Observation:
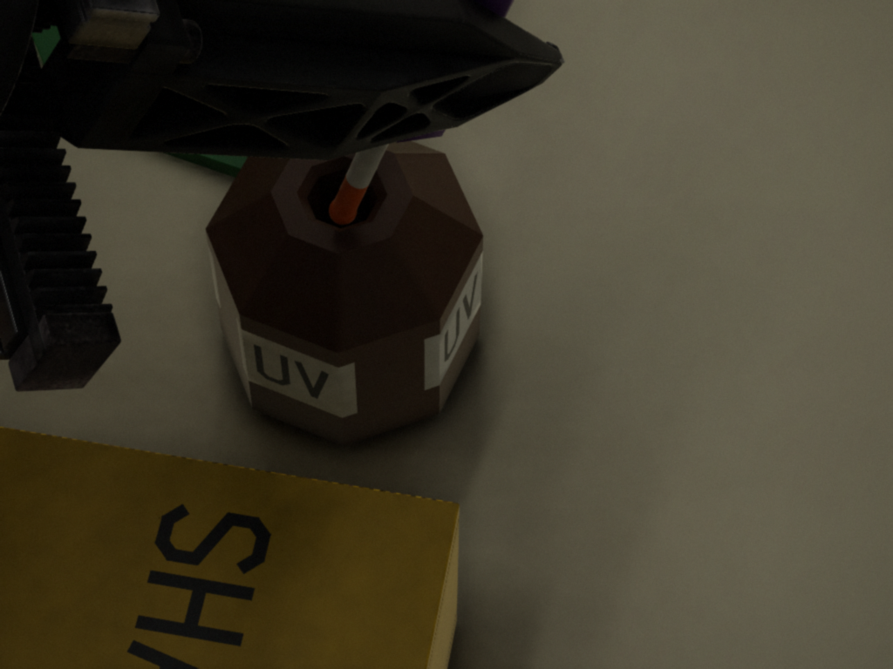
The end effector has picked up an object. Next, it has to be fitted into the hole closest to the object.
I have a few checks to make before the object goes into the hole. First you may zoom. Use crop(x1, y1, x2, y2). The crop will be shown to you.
crop(220, 100, 460, 340)
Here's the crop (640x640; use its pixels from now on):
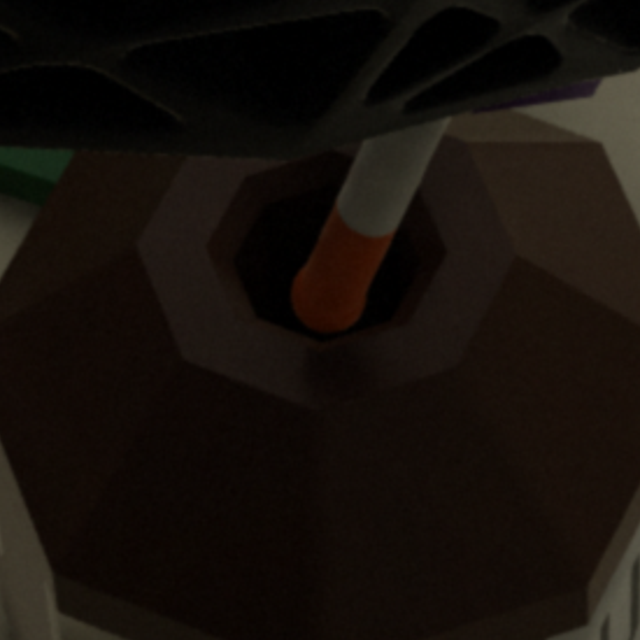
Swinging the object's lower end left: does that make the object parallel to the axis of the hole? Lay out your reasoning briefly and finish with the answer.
Lower end at x=319, y=315
10 mm back along its center line: x=360, y=226
If it were straight, that would be at x=313, y=225
The difference has a component of 47.1 px right
At about 16.61 px/mm, that's 47.1 / 16.61 = 2.8 mm
Its top leans asin(2.8 / 10) = 16° that way, so its lower end points left
Final answer: no
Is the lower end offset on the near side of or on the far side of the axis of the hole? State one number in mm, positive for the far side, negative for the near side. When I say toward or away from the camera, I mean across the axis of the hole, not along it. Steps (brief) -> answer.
Lower end at x=319, y=315, hole at x=326, y=249
Gap along the axis ≈ 2.5 mm
Pushed straight in, it lands at x=320, y=336
Its miss has a component of 86.6 px to the near side
Scale that way ≈ 13.47 px/mm
Offset = 86.6 / 13.47 = 6.4 mm
Final answer: -6.4
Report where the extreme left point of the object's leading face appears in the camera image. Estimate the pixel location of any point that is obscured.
x=285, y=311
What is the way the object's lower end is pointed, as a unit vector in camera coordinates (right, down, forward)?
[-0.29, 0.49, 0.82]
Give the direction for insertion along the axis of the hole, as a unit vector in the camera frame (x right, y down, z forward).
[-0.01, 0.50, 0.87]
